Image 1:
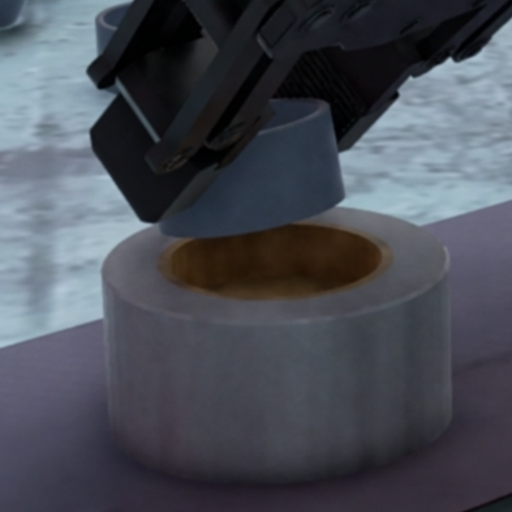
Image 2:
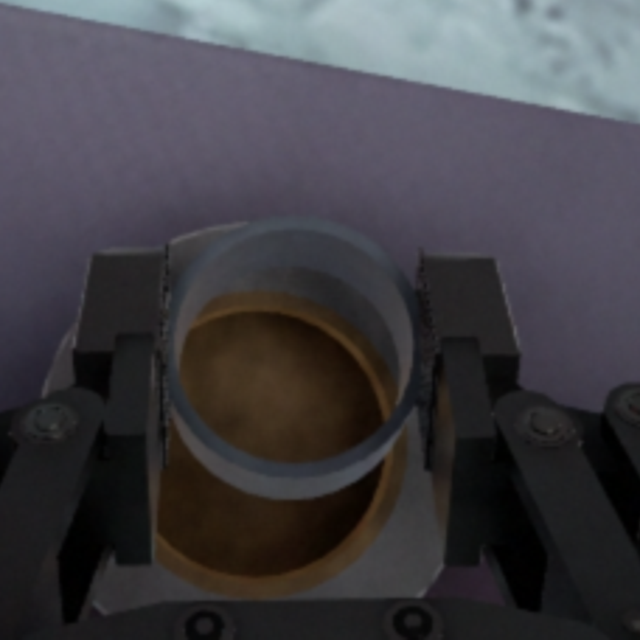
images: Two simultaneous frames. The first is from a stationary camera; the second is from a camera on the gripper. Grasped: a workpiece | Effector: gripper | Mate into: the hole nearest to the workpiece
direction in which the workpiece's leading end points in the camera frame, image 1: [0.18, 0.96, 0.22]
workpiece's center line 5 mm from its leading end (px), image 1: x=246, y=180
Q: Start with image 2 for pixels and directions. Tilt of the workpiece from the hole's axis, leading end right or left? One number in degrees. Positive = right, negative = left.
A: 1
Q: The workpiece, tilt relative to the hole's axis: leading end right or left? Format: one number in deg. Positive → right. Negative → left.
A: 1
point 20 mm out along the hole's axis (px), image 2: x=264, y=440
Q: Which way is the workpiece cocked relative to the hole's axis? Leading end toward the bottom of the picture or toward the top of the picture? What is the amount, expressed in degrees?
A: down, 11°
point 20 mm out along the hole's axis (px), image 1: x=271, y=134
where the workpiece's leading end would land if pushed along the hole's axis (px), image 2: x=287, y=374
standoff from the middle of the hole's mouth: 5.1 mm
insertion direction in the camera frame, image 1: [0.03, 0.94, 0.34]
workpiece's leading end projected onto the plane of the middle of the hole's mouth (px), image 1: x=253, y=242
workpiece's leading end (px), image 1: x=252, y=211
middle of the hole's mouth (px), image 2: x=258, y=441
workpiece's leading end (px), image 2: x=289, y=372
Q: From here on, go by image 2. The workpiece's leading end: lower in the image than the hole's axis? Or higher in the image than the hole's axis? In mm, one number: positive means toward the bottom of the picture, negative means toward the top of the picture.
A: -7.9
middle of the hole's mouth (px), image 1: x=275, y=258
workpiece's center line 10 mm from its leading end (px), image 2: x=293, y=351
